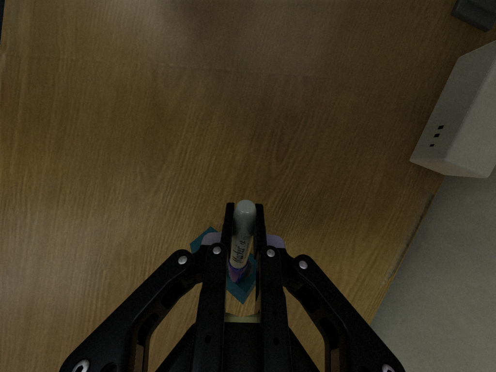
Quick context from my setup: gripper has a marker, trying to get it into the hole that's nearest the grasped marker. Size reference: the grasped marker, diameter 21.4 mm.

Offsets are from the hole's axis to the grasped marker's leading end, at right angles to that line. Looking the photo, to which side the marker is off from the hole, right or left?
Left

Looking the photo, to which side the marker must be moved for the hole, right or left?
Right

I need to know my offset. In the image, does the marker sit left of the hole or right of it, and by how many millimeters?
Left of it, 5 mm

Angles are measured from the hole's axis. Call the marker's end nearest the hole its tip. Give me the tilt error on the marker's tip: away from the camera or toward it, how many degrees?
Away from the camera, 2°

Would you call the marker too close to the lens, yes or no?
Yes

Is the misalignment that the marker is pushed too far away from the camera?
No

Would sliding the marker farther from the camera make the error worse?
No
